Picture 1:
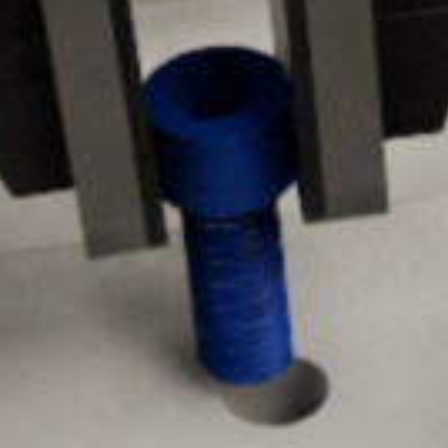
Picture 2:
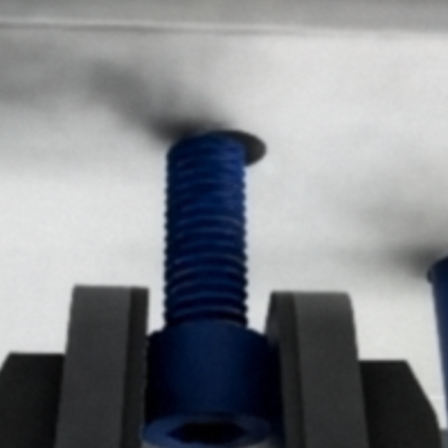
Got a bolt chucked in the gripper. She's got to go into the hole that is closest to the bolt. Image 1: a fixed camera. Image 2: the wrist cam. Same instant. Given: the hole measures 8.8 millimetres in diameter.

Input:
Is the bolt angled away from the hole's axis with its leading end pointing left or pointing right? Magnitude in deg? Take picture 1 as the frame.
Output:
0°

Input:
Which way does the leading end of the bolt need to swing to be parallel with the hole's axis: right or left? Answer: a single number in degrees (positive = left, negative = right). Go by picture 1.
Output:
0

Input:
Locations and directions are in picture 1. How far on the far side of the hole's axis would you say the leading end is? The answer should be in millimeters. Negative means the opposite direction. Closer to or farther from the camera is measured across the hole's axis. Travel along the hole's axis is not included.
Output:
+2.7

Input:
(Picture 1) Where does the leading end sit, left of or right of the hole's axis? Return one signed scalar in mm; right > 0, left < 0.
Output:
-2.2
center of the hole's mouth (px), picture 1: (275, 389)
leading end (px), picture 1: (245, 356)
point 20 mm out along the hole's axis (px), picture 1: (256, 206)
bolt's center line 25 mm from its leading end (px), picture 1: (219, 122)
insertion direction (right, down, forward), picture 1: [0.11, 0.70, 0.71]
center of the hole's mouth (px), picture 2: (223, 151)
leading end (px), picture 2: (205, 152)
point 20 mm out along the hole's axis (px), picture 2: (225, 337)
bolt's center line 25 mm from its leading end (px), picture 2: (206, 397)
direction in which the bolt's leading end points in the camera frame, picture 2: [-0.03, -0.80, 0.59]
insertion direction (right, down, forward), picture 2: [-0.03, -0.81, 0.59]
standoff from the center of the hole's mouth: 1.6 mm
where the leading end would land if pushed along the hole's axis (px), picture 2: (205, 138)
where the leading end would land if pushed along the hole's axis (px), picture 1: (247, 370)

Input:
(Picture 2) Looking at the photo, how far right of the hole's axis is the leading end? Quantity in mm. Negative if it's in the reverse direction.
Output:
-1.8

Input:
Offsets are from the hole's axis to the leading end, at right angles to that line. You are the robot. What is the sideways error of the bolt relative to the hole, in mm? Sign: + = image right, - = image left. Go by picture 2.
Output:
-1.8 mm
